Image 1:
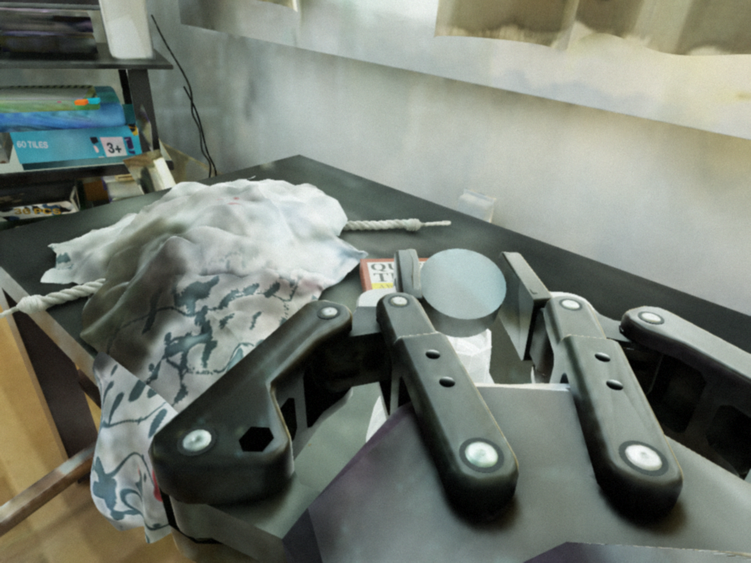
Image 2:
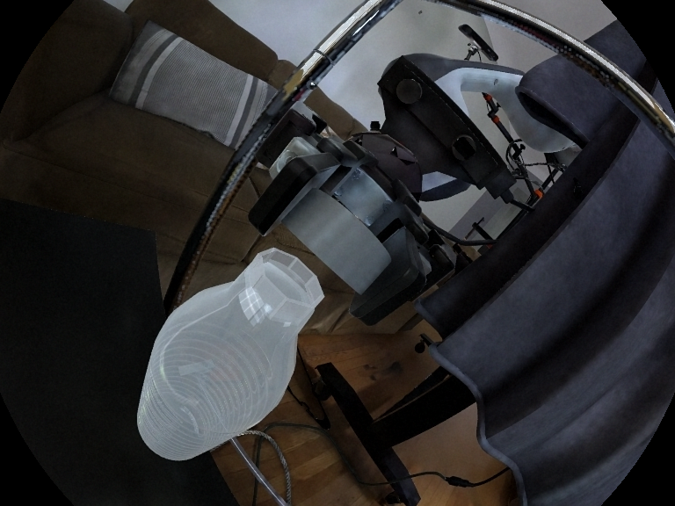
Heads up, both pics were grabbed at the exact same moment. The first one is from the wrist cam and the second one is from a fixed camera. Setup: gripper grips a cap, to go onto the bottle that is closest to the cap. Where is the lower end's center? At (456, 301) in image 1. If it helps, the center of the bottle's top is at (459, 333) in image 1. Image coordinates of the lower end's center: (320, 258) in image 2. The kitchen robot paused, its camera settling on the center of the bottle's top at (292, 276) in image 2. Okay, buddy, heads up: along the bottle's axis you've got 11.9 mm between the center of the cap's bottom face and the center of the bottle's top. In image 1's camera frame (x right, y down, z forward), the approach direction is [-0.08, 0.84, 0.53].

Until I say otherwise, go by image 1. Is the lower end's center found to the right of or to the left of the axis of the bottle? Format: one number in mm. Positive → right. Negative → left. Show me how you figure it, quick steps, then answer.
Lower end at (456, 301), bottle at (459, 333)
Gap along the axis ≈ 11.9 mm
Pushed straight on, it lands at (451, 327)
Its miss has a component of 9.5 px left
Scale that way ≈ 2.75 px/mm
Offset = 9.5 / 2.75 = 3.5 mm
Answer: -3.5
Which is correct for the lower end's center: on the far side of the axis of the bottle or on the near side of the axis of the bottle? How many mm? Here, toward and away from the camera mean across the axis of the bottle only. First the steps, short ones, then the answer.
Image 1: lower end at (456, 301), bottle at (459, 333)
Image 2: lower end at (320, 258), bottle at (292, 276)
Let g be the gap along the axis, d the offset away from image 1's camera, and s the offset to the right in image 1
s ≈ -3.5 mm
In image 1 it looks 10.9 mm out along the axis: 0.8 g + 0.6 d + 0.01 s = 10.9
In image 2 it looks 8.7 mm out along the axis: 0.87 g - 0.49 d + 0.12 s = 8.7
Solving: g = 11.8 mm, d = 2.4 mm
Answer: Far side, 2.4 mm
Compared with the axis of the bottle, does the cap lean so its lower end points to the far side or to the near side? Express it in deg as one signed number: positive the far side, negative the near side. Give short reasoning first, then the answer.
If it were straight, the cap would be seen about 57° from end-on
It's seen about 35° from end-on
Its top leans 57 - 35 = 22° to the near side, so its lower end points to the far side
Answer: 22
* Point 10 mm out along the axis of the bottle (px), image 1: (464, 311)
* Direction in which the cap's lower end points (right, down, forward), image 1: [-0.01, 0.59, 0.81]
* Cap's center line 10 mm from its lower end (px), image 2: (345, 231)
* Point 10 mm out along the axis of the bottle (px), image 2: (311, 252)
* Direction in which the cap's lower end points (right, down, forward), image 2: [-0.68, 0.73, -0.04]
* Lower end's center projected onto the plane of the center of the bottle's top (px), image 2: (296, 286)
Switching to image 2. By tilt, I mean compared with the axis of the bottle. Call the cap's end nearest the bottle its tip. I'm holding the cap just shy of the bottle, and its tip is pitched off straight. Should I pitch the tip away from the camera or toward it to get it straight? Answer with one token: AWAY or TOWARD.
AWAY
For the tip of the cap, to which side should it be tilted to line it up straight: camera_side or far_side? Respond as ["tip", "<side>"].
["tip", "far_side"]
